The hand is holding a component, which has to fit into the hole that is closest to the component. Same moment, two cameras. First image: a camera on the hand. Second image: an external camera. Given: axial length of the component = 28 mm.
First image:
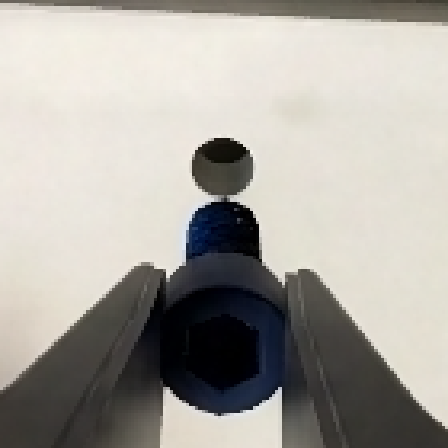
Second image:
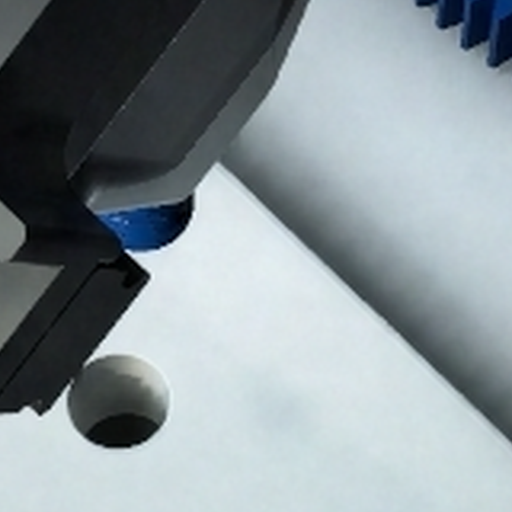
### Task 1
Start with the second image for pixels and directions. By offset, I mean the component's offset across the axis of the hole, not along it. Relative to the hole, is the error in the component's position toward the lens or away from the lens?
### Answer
Away from the lens

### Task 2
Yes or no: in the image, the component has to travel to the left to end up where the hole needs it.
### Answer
Yes
